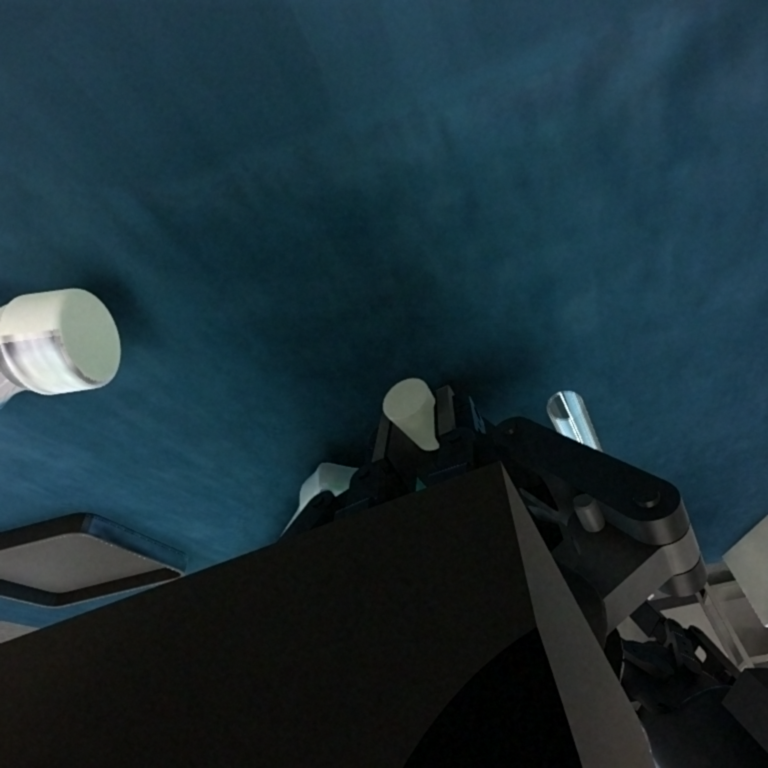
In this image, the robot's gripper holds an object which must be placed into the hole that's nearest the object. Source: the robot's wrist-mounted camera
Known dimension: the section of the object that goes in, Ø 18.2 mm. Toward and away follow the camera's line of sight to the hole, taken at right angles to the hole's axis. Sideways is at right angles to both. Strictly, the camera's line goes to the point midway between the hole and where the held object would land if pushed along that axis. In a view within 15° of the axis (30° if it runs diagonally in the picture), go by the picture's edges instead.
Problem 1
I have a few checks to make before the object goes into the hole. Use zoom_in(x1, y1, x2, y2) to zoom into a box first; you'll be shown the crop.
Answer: zoom_in(350, 370, 500, 520)
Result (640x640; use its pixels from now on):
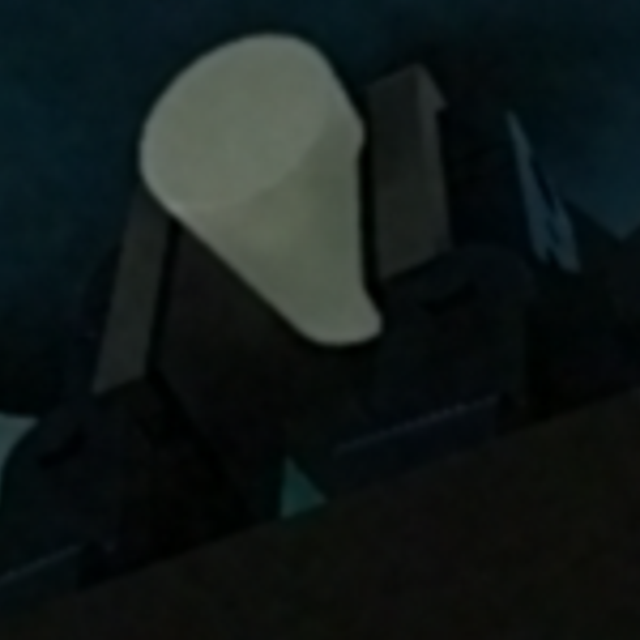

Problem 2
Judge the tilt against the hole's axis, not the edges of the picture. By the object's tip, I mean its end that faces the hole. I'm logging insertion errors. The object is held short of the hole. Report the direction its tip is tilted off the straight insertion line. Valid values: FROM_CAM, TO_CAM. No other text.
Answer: TO_CAM

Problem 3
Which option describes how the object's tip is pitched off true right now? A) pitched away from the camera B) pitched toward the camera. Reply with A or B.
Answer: B
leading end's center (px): [357, 277]
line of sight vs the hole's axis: 35°
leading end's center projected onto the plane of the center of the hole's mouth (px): [425, 350]
